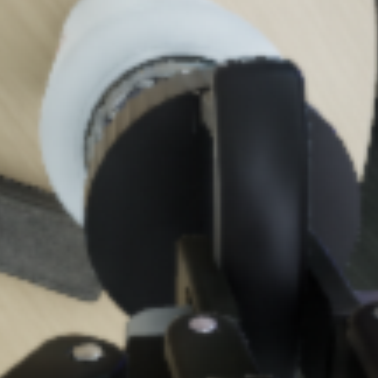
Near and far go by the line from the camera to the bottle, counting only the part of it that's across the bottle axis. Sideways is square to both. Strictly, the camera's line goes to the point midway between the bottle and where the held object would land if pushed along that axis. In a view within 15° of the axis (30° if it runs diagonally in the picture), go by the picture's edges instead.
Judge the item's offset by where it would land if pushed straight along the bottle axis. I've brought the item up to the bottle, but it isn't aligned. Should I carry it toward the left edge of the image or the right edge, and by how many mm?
The left edge, 4 mm
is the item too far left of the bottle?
no
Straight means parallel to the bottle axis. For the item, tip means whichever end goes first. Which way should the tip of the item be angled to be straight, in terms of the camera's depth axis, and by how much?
Away from the camera, 3°
